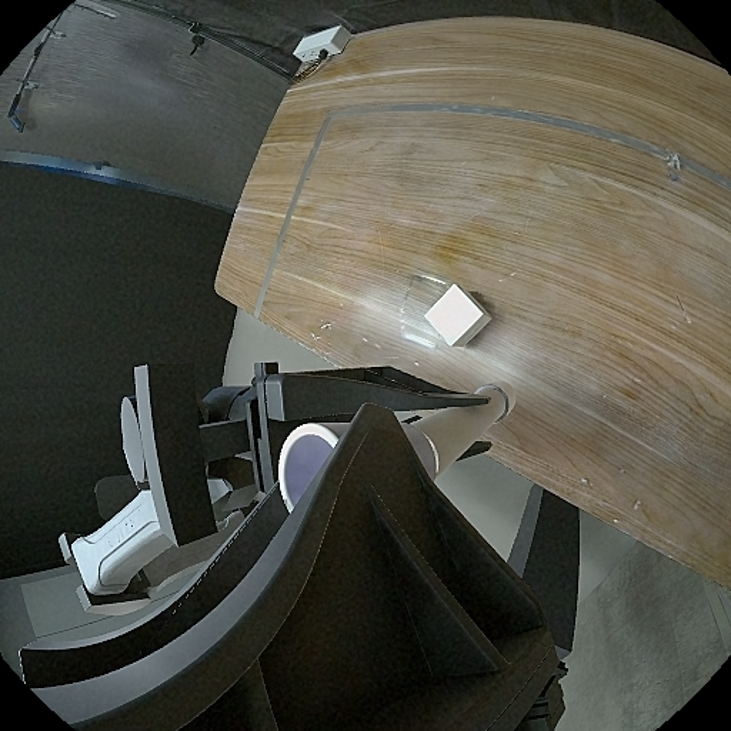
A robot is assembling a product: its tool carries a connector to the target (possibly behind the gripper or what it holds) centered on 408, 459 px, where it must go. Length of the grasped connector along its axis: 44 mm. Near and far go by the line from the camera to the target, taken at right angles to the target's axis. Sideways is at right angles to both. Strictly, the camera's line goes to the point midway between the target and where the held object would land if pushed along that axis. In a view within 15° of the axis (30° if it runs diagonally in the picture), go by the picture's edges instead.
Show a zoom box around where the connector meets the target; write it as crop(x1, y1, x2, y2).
crop(280, 360, 510, 590)
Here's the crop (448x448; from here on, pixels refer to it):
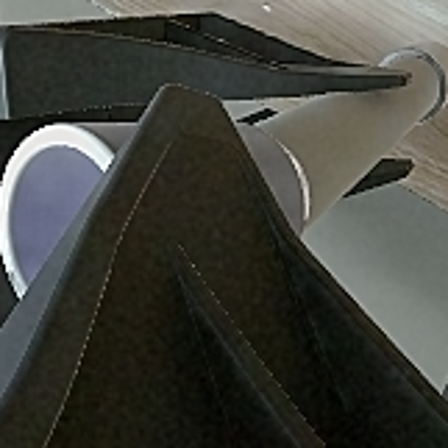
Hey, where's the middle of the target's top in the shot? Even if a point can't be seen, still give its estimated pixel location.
(250, 194)
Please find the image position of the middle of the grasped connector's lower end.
(232, 204)
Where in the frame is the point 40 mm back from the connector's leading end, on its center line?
(79, 233)
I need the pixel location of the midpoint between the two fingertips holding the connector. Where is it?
(115, 149)
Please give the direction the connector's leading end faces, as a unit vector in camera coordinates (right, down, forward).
[0.65, 0.12, 0.75]
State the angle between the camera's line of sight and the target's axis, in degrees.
32.1°
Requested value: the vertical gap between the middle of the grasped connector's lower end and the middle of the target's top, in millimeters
8.3 mm
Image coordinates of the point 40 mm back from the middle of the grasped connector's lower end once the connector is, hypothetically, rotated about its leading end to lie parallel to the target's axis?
(101, 280)
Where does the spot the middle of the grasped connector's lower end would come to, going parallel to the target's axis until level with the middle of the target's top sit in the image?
(251, 192)
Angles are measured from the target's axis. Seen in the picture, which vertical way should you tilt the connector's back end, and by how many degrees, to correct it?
Down, 11.2°
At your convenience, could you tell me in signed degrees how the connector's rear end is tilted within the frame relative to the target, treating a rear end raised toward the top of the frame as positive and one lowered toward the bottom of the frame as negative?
+11.2°
